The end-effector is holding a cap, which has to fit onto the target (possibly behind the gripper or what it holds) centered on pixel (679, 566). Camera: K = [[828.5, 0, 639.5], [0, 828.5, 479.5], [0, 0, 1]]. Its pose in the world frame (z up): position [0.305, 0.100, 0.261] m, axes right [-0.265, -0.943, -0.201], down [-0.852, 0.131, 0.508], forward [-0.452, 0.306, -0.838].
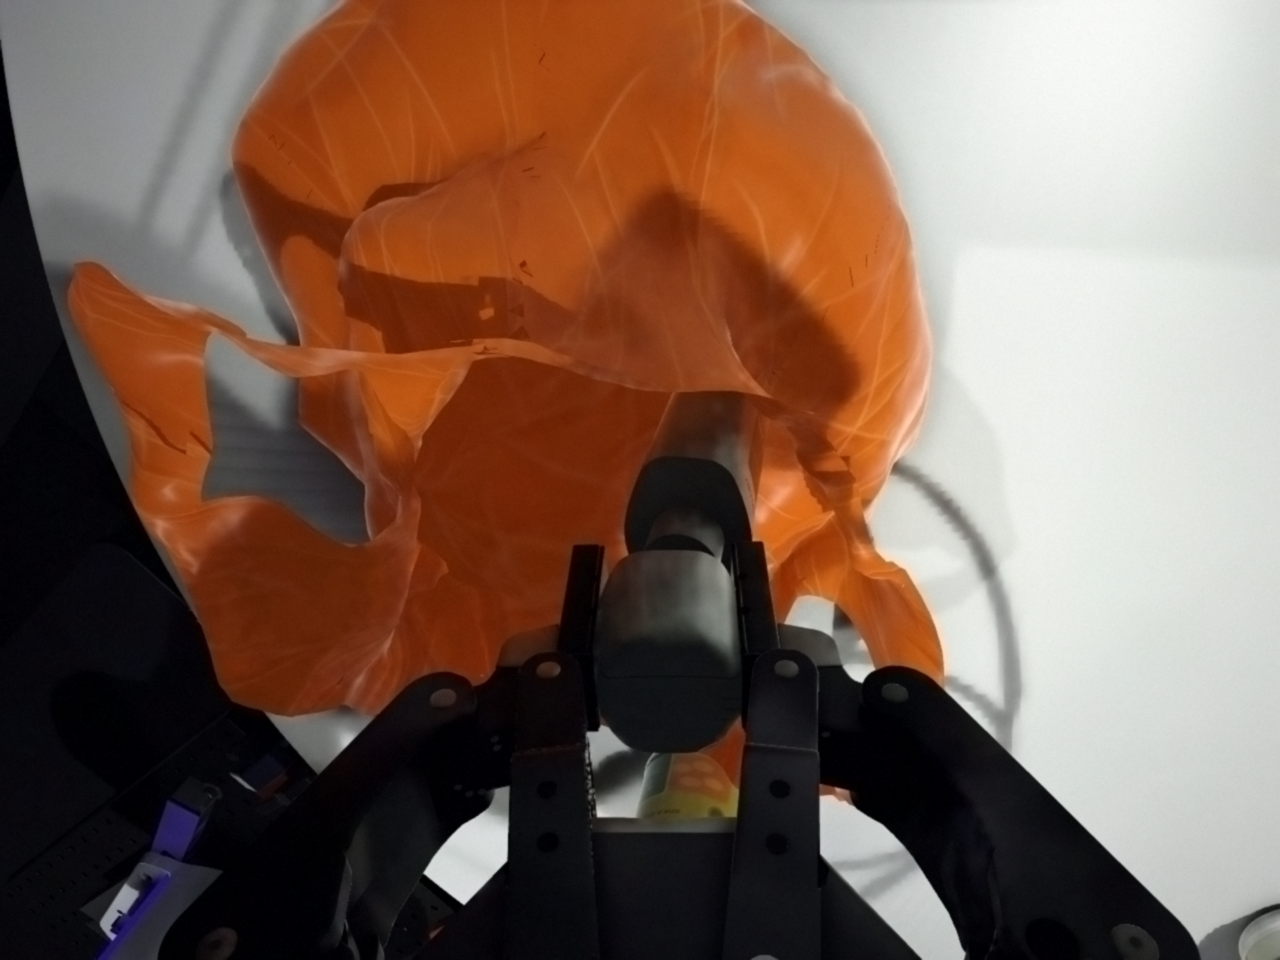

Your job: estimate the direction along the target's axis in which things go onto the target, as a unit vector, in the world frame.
[0.00, 0.00, -1.00]
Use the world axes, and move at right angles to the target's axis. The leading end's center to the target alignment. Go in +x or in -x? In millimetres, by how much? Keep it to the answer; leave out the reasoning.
+x, 3 mm
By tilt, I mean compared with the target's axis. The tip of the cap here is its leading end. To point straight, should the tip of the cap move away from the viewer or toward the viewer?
away
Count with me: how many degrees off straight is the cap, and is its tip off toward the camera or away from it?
12 degrees, toward the camera.
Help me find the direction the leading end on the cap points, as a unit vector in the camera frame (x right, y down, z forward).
[0.02, -0.71, 0.70]
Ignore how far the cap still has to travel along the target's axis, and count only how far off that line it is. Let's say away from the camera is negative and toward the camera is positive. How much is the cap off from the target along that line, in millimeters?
-3 mm
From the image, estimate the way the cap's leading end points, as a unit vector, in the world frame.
[0.28, 0.10, -0.95]
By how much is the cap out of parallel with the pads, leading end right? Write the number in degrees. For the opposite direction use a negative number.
0
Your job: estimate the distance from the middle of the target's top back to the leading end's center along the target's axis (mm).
15 mm
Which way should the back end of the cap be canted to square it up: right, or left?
It should be canted left.
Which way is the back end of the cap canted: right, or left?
It's canted right.
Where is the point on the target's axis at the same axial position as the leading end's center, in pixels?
(668, 606)
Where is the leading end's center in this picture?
(669, 616)
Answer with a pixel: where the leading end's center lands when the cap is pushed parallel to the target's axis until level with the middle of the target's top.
(680, 575)
